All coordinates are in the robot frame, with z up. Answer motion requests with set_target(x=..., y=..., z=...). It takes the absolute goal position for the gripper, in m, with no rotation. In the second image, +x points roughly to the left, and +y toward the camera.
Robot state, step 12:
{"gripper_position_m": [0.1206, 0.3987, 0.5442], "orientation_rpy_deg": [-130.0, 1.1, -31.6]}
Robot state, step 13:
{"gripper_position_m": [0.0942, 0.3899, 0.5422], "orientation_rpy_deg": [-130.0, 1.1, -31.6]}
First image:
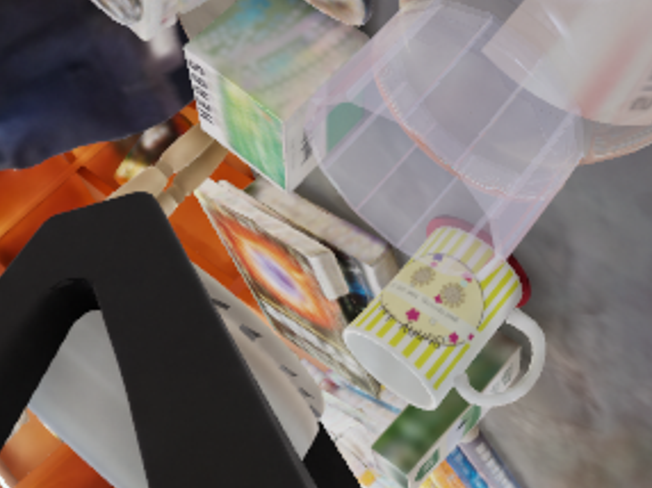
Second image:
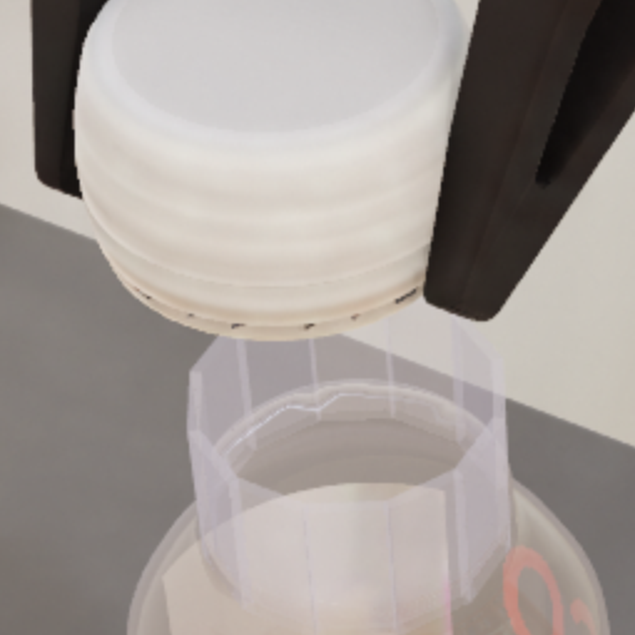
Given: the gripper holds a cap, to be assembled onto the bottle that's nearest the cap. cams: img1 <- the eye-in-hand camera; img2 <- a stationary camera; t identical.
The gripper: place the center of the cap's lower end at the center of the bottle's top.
set_target(x=0.0893, y=0.3857, z=0.5111)
